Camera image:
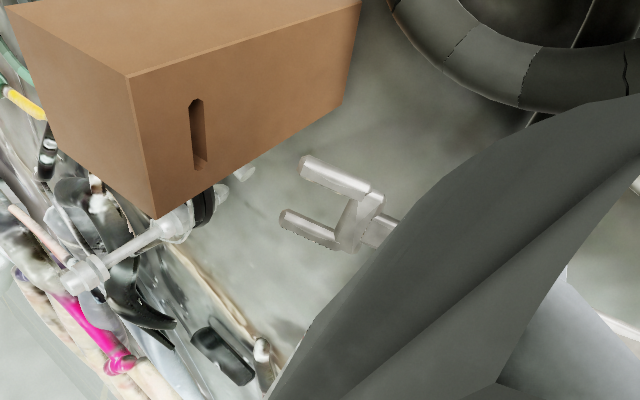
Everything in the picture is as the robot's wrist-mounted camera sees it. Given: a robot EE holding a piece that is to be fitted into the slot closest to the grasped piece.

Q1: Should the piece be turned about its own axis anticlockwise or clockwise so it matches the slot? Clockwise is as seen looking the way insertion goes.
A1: Anticlockwise
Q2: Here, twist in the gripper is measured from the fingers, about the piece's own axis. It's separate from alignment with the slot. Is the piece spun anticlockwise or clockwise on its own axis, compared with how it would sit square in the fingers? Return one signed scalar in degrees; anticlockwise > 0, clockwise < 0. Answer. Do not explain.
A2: -11
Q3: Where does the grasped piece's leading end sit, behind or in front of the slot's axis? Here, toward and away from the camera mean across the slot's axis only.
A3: In front
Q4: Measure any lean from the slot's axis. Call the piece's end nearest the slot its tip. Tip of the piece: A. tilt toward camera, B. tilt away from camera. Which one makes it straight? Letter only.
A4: B
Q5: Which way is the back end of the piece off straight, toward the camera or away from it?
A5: Away from the camera, by 19°.
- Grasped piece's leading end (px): (289, 190)
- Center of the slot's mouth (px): (198, 137)
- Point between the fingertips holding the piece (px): (454, 253)
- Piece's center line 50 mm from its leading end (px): (501, 286)
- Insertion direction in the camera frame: [-0.81, -0.48, 0.35]
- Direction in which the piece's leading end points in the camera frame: [-0.91, -0.41, 0.02]
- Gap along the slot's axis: 30 mm
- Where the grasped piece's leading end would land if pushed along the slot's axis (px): (192, 132)
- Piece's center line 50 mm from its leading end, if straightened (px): (516, 326)
